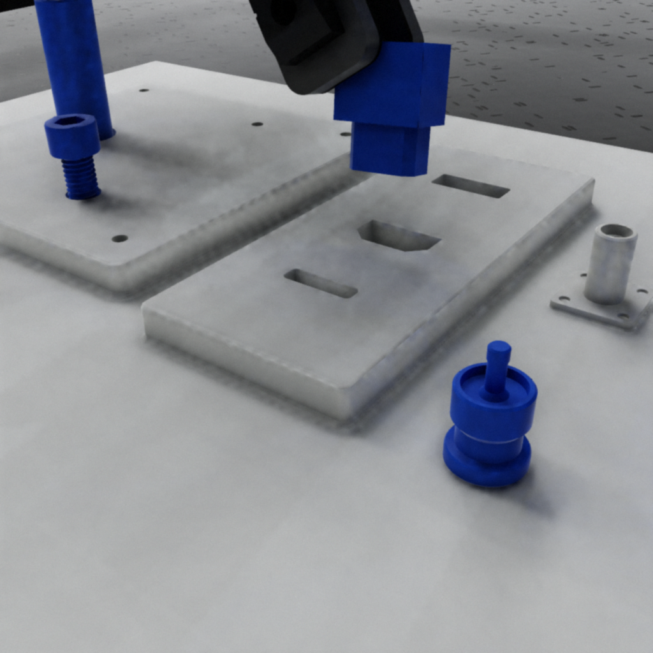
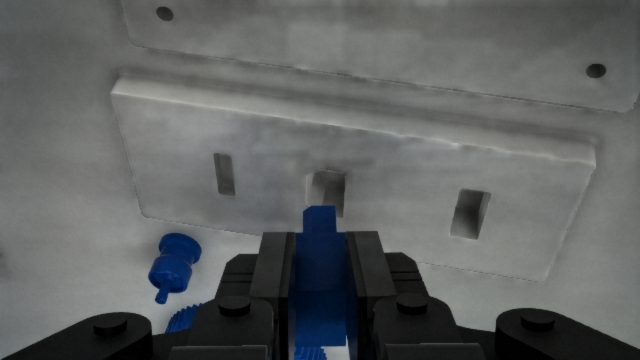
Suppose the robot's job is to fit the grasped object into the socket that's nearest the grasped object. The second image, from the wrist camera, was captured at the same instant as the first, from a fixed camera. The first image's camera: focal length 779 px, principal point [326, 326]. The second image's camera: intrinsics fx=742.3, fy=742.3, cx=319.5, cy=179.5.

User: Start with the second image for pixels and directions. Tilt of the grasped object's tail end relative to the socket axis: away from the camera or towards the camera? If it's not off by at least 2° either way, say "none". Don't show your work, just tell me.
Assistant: towards

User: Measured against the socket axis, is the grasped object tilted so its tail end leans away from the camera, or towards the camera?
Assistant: towards

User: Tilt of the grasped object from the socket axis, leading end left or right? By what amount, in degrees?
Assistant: 11° left

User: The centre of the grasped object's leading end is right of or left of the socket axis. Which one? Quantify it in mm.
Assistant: 0.4 mm right

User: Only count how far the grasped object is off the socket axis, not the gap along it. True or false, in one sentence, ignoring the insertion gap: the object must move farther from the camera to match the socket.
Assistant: True, it must move farther from the camera.

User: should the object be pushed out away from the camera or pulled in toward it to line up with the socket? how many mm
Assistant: pushed out away from the camera, 3.7 mm
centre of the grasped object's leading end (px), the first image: [385, 171]
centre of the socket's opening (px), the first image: [395, 236]
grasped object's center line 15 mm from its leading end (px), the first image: [389, 100]
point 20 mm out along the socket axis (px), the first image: [398, 150]
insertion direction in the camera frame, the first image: [0.01, 0.85, 0.53]
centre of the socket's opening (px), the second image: [325, 193]
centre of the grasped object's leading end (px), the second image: [318, 228]
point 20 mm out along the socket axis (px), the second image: [310, 255]
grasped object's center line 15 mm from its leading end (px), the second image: [319, 277]
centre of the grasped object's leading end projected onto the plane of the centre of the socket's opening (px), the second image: [329, 185]
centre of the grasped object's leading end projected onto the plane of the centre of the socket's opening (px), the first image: [383, 231]
